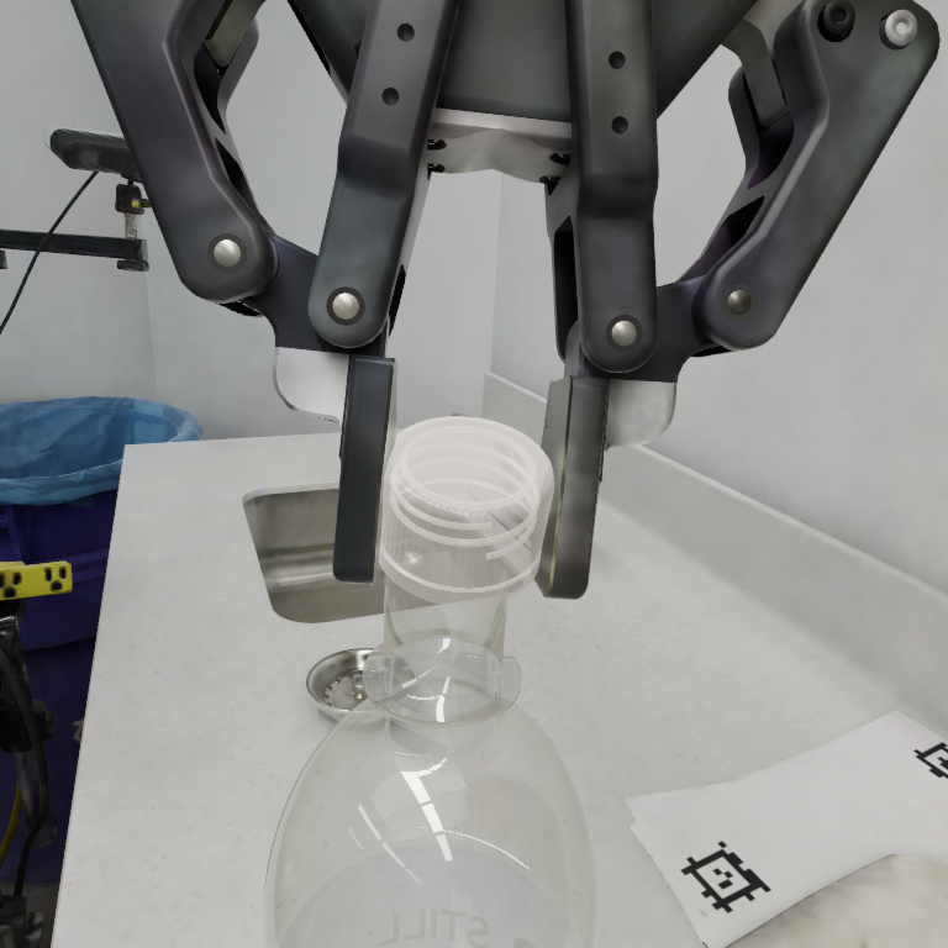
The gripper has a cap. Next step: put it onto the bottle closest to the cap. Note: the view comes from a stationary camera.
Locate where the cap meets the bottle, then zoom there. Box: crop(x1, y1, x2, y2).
crop(180, 340, 620, 780)
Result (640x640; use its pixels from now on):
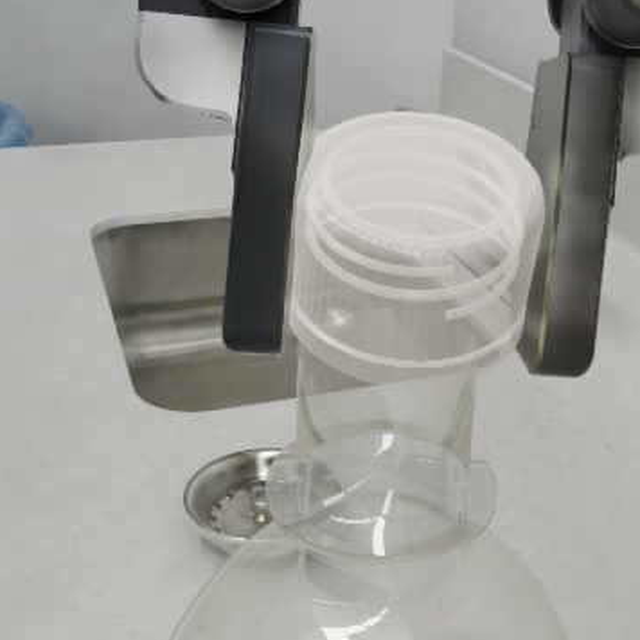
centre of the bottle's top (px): (382, 471)
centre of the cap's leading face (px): (405, 298)
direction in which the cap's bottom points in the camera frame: [-0.11, 0.80, 0.59]
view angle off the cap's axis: 48°
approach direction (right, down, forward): [-0.05, 0.95, 0.32]
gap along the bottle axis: 25 mm
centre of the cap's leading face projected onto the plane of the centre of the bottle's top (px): (397, 468)
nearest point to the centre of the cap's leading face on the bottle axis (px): (390, 300)

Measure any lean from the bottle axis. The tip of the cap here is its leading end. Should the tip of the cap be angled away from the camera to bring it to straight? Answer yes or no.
no

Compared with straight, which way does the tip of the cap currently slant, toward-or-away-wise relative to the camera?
Away from the camera

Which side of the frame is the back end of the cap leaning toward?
Right

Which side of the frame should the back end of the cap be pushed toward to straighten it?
Left

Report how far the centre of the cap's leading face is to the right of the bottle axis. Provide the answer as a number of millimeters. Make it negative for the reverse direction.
2

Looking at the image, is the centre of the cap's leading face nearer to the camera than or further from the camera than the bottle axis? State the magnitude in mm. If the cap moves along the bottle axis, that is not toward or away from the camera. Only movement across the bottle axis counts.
1 mm further
